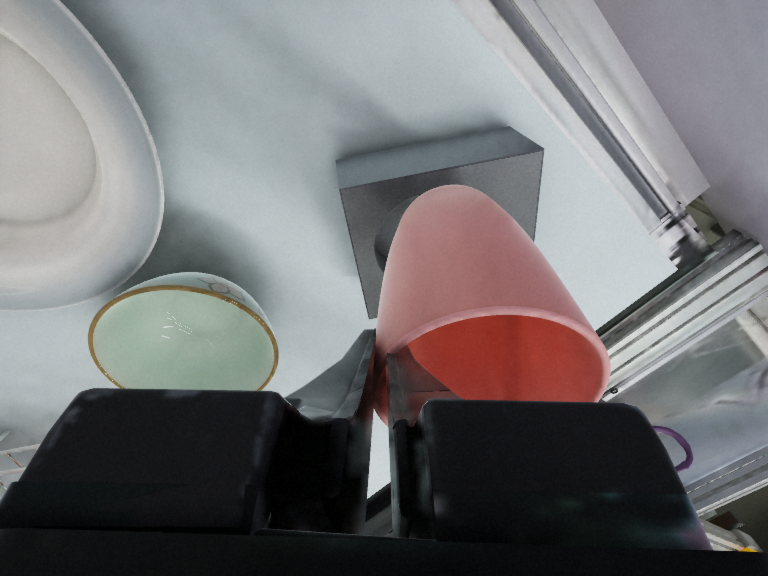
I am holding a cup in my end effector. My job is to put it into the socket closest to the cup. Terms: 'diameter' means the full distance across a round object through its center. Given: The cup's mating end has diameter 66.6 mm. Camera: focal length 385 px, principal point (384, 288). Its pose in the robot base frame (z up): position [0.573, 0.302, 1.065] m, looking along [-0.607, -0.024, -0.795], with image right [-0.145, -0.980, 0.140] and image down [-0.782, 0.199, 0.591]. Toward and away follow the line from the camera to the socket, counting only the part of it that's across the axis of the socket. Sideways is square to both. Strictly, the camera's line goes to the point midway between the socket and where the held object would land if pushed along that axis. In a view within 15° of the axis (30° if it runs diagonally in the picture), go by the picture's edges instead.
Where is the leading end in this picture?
(448, 229)
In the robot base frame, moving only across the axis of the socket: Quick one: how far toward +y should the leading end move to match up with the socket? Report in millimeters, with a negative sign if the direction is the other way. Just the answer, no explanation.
5.6
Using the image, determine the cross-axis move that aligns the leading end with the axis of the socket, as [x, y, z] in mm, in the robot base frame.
[-28.1, 5.6, 0.0]
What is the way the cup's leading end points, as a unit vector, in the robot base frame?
[0.03, -0.16, -0.99]
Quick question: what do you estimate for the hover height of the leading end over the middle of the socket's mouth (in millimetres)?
34.0 mm
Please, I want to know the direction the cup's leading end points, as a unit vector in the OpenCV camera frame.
[0.01, -0.64, 0.77]
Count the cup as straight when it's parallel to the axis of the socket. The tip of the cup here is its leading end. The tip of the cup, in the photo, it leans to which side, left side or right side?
right
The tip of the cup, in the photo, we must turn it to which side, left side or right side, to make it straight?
left
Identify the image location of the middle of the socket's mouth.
(428, 244)
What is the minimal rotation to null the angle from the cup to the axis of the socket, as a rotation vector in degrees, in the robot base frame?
[9, 2, 0]
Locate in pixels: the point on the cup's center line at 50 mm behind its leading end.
(461, 288)
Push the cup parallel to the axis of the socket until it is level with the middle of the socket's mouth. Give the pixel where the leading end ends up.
(433, 203)
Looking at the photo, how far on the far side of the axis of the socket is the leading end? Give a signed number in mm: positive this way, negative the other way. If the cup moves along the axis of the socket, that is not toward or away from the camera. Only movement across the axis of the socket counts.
-24.6
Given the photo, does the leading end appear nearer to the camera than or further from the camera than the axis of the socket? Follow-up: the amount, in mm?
nearer, 24.6 mm
